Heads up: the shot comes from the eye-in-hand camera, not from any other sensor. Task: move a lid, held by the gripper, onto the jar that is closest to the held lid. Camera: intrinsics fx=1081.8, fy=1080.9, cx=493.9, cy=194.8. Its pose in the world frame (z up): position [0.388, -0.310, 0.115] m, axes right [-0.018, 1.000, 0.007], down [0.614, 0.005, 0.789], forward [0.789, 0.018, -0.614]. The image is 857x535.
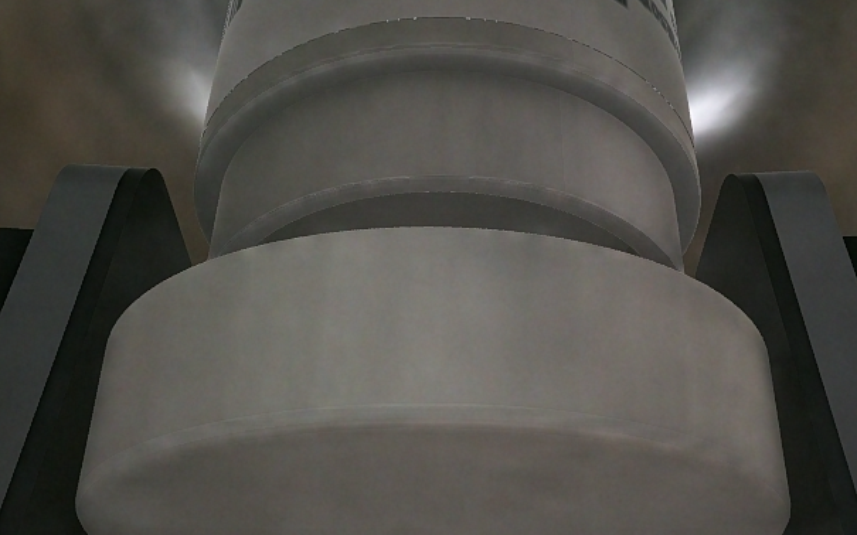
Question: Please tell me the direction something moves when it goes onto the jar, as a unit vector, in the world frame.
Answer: [0.00, 0.00, -1.00]
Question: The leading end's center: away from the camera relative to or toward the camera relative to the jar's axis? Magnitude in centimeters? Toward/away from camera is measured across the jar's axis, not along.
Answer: Toward, 0.6 cm
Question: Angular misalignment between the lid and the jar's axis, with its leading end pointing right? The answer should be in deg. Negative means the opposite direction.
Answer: 0
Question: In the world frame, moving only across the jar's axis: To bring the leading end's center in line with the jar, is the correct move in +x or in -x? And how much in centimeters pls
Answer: +x, 0.6 cm
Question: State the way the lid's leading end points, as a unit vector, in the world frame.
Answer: [-0.10, 0.00, -1.00]
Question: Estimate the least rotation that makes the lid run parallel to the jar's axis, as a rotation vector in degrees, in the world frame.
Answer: [0, -6, 0]
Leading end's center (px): [441, 387]
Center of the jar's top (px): [446, 327]
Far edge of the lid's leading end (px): [439, 485]
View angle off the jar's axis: 59 degrees
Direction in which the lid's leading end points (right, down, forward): [-0.01, -0.85, 0.53]
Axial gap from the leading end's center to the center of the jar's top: 0.9 cm
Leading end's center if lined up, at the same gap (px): [444, 421]
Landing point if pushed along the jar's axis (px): [443, 290]
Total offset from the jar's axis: 0.6 cm
